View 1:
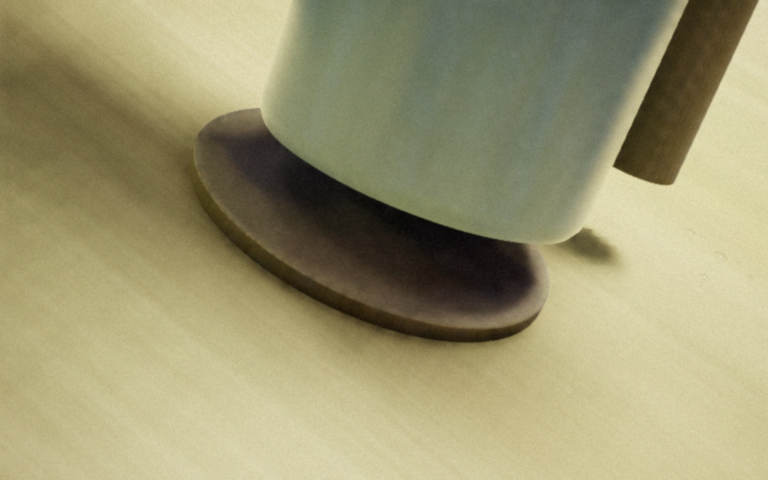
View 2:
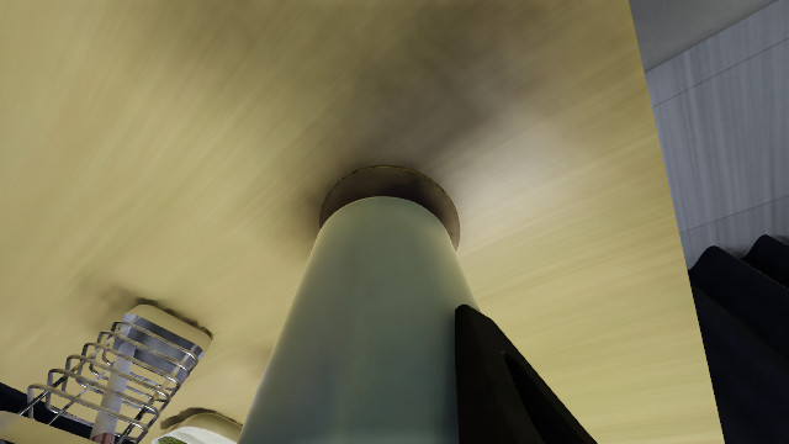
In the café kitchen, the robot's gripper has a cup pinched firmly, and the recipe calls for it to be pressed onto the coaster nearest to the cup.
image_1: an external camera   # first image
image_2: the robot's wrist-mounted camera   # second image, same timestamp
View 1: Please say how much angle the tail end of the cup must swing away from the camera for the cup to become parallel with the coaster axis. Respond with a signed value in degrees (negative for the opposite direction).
-7.9
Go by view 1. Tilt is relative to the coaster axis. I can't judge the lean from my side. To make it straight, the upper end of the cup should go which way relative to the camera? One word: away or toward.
toward
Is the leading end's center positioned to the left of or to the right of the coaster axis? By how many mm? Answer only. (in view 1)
right, 5.0 mm
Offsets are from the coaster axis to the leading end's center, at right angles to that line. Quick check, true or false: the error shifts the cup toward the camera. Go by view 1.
False
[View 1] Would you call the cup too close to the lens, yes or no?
No
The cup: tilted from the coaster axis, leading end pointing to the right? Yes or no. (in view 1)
yes
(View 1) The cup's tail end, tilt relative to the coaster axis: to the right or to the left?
left
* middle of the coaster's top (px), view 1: [377, 207]
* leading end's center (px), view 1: [420, 166]
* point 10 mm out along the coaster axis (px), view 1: [394, 171]
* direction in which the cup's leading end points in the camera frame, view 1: [-0.35, 0.89, 0.31]
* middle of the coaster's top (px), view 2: [388, 235]
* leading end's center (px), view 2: [384, 254]
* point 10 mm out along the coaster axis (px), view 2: [385, 244]
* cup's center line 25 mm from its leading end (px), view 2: [384, 285]
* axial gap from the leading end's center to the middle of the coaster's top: 13.1 mm
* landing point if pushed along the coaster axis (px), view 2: [386, 242]
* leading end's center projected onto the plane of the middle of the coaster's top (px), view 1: [398, 213]
